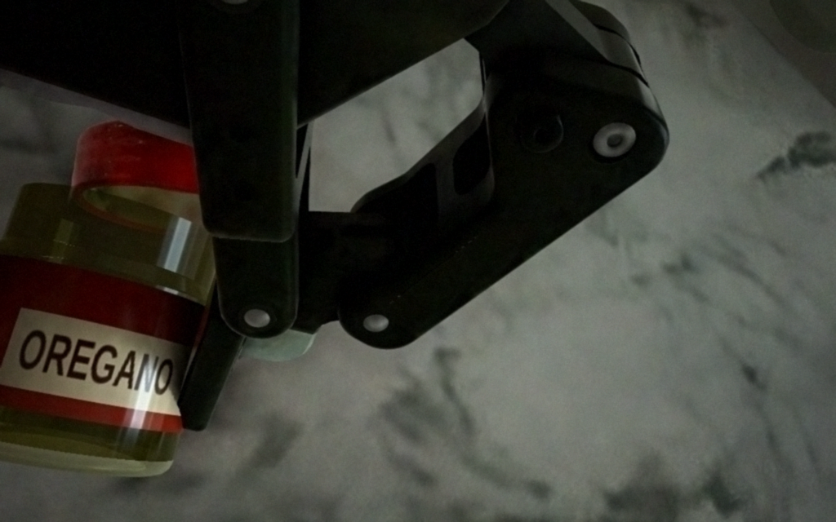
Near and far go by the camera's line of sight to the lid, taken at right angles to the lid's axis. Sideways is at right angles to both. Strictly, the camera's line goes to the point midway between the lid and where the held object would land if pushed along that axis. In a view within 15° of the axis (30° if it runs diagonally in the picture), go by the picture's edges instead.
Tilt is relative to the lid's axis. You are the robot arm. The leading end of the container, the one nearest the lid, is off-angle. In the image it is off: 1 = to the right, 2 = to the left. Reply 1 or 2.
1

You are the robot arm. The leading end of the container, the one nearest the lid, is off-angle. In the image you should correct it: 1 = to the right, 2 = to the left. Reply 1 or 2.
2

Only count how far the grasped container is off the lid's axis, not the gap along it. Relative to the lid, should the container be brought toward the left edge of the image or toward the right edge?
It should be brought toward the right edge.

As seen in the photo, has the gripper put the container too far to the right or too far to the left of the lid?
It has put it too far to the left.

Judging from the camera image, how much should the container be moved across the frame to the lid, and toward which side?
10.6 mm toward the right
